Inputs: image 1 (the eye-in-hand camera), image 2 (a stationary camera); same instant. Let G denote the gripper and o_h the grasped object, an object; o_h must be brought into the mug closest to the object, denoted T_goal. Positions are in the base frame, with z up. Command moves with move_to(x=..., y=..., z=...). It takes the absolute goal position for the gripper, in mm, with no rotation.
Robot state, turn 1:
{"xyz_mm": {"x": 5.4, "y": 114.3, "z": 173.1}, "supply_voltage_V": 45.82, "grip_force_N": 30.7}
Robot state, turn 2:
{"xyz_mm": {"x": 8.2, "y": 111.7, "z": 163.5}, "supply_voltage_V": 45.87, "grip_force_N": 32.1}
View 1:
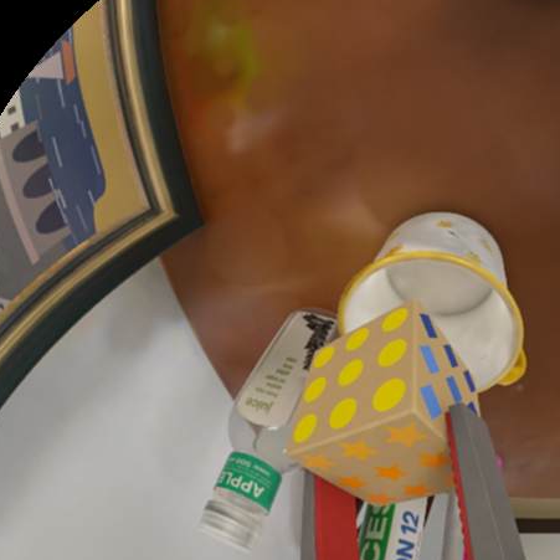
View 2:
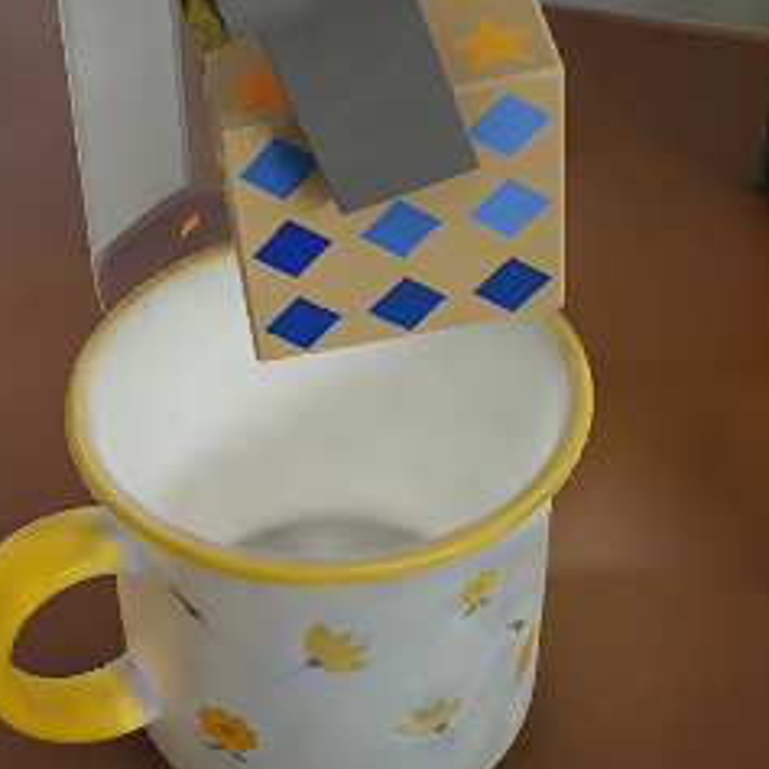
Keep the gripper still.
move_to(x=8.2, y=111.7, z=163.5)

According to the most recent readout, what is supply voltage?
45.87 V

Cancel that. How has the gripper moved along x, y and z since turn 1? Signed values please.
{"x": 2.8, "y": -2.6, "z": -9.6}

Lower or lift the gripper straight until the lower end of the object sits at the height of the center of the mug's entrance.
move_to(x=8.2, y=111.7, z=133.1)
